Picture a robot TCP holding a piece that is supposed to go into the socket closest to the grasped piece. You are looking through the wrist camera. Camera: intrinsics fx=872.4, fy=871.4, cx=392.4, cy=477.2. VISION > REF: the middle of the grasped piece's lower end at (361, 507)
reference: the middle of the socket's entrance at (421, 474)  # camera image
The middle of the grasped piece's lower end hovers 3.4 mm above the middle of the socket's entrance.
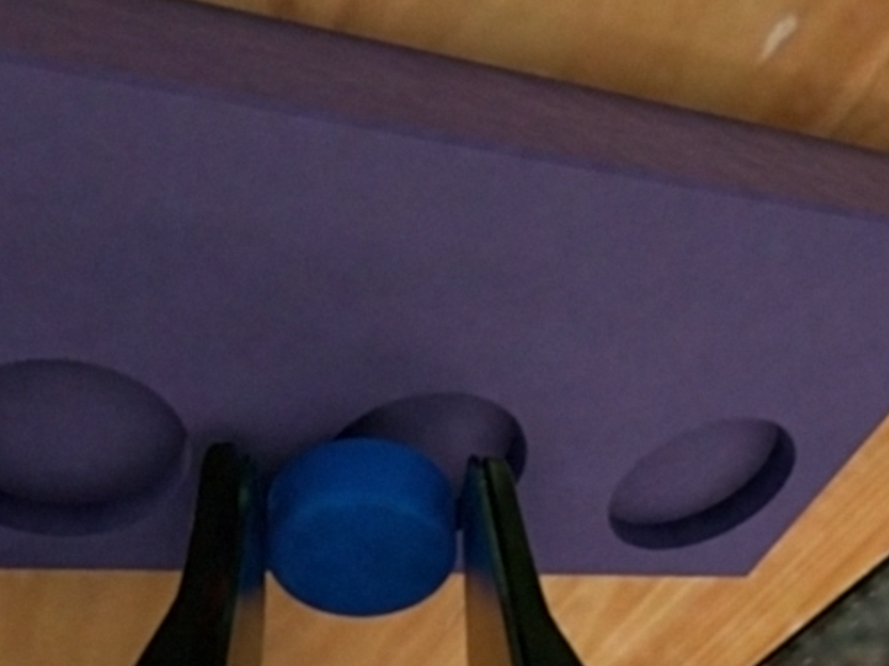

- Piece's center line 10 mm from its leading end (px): (361, 553)
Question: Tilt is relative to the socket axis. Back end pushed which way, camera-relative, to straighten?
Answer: Away from the camera.
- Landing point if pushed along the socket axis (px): (358, 492)
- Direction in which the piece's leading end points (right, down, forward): [-0.03, -0.69, 0.73]
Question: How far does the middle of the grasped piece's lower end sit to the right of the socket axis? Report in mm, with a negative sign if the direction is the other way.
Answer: -11
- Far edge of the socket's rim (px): (435, 539)
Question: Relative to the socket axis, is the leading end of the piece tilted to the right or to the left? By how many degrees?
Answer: Right, 9 deg
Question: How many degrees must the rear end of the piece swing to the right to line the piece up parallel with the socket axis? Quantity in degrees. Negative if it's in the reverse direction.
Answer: 9
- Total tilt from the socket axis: 10 deg
